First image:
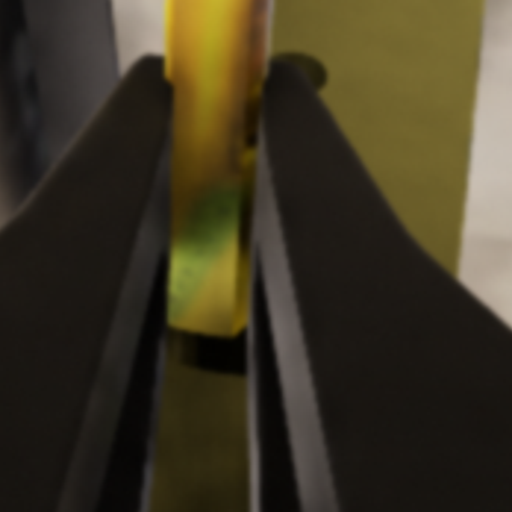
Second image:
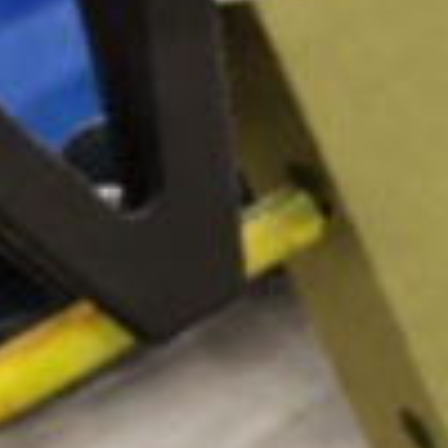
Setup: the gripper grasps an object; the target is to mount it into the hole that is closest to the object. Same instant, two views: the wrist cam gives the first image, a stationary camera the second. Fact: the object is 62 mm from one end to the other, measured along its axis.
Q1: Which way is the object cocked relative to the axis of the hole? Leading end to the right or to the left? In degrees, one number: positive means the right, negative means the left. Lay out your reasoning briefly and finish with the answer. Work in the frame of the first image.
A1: Leading end at (207, 312)
30 mm back along its center line: (216, 69)
If it were straight, that would be at (213, 64)
The difference has a component of 3.4 px to the right
At about 13.21 px/mm, that's 3.4 / 13.21 = 0.3 mm
Its rear end leans asin(0.3 / 30) = 1° that way, so its leading end points to the left
Answer: -1
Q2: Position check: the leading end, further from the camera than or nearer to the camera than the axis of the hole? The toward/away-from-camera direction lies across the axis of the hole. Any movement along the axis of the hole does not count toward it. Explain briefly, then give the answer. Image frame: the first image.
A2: The first image: leading end at (207, 312), hole at (224, 340)
The second image: leading end at (308, 208), hole at (310, 190)
Let g be the gap along the axis, d the offset away from the first image's camera, and s the offset to the right in the first image
s ≈ -1.6 mm
In the first image it looks 2.5 mm out along the axis: 0.62 g + 0.79 d + 0.01 s = 2.5
In the second image it looks 1.3 mm out along the axis: 0.93 g + 0.05 d + 0.37 s = 1.3
Solving: g = 1.9 mm, d = 1.7 mm
Answer: further
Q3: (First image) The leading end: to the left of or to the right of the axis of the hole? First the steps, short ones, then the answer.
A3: Leading end at (207, 312), hole at (224, 340)
Gap along the axis ≈ 2.0 mm
Pushed straight in, it lands at (207, 325)
Its miss has a component of 17.7 px to the left
Scale that way ≈ 11.18 px/mm
Offset = 17.7 / 11.18 = 1.6 mm
Answer: left
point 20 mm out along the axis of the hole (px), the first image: (230, 188)
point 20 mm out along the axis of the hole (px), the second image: (179, 268)
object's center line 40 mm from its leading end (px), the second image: (31, 365)
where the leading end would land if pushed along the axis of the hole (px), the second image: (320, 200)
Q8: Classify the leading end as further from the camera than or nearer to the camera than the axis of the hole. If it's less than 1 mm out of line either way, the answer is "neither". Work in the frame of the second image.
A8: nearer
